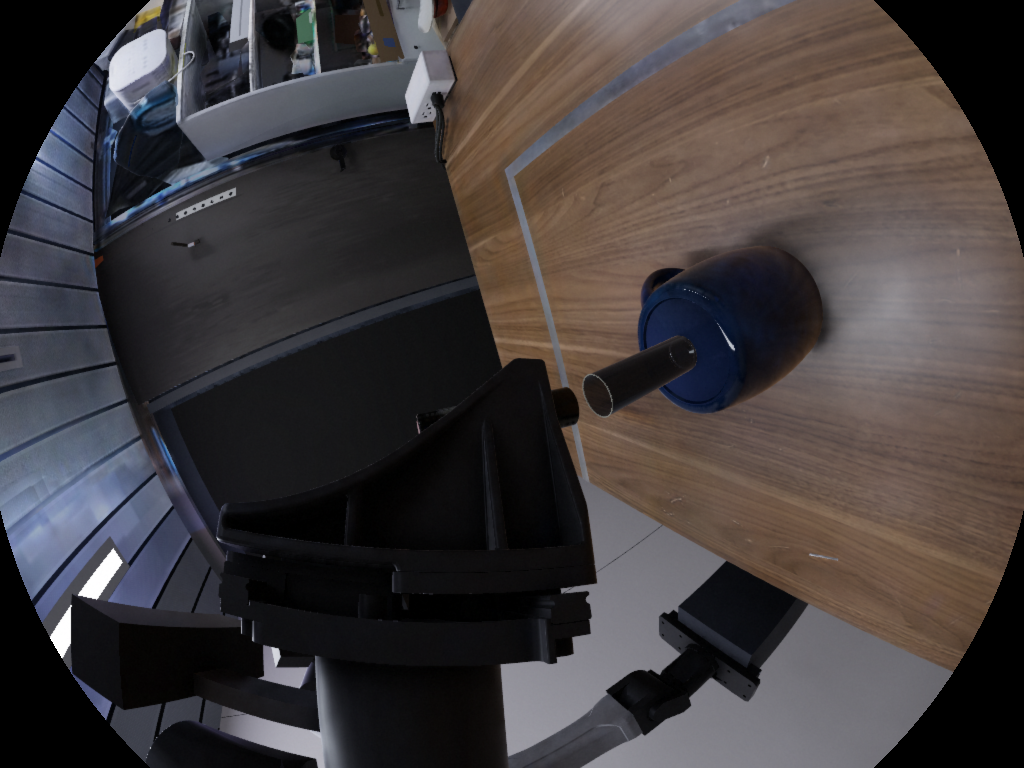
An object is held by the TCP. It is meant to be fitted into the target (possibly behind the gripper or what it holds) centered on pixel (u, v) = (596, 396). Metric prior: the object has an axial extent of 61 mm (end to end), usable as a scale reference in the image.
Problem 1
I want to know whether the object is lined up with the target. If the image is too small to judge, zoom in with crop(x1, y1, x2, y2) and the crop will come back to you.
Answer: crop(540, 330, 640, 430)
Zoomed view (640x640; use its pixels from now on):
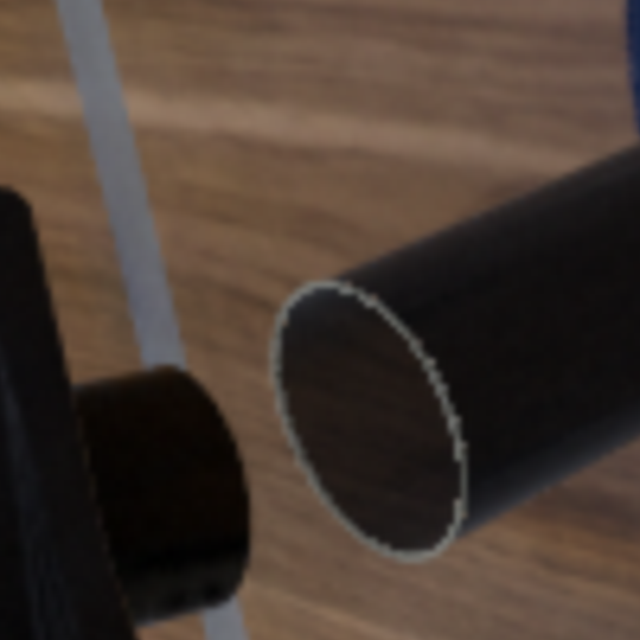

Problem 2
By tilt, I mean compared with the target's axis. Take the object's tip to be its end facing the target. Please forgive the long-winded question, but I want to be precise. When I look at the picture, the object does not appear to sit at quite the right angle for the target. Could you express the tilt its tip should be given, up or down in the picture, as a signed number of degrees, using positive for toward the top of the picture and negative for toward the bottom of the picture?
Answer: +11°

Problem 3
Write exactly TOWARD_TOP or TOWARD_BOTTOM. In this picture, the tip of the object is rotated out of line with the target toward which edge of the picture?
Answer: TOWARD_BOTTOM

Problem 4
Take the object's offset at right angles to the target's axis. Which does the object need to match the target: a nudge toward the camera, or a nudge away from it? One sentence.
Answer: It needs a nudge toward the camera.

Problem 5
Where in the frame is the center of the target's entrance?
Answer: (363, 423)

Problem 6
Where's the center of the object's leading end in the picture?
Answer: (192, 485)

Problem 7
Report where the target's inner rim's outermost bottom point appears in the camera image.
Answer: (423, 552)

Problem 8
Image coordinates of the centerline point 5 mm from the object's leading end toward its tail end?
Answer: (122, 502)

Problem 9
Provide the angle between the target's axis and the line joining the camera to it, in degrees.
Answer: 58

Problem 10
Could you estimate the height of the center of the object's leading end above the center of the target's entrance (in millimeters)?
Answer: 9.5

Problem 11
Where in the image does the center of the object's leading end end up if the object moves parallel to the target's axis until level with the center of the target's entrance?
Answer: (308, 430)

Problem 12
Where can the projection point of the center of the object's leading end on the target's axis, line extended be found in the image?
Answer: (244, 480)

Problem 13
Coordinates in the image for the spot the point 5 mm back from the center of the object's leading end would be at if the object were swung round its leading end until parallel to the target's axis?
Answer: (128, 515)

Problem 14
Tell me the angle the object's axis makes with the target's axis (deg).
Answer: 11
